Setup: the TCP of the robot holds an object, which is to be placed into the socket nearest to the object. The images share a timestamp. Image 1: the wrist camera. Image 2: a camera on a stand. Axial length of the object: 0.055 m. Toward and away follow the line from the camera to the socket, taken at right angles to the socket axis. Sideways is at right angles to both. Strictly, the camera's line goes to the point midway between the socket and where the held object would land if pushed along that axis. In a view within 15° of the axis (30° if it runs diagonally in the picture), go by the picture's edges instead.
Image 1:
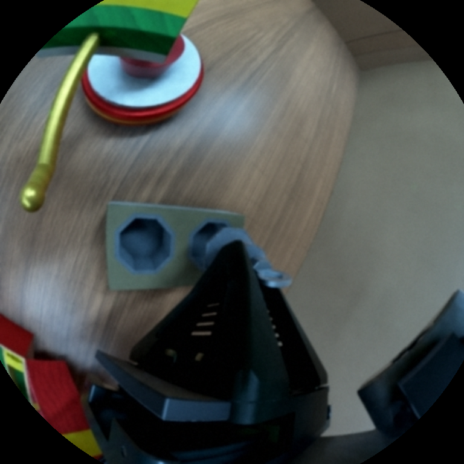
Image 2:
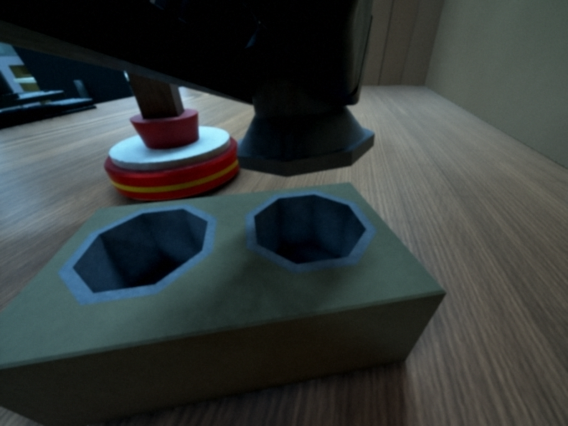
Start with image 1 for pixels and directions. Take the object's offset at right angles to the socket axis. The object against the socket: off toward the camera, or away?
toward the camera

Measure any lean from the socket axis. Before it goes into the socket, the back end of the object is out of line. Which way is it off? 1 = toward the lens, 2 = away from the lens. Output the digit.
1

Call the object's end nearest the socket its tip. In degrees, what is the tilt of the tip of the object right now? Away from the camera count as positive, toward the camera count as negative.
+5°
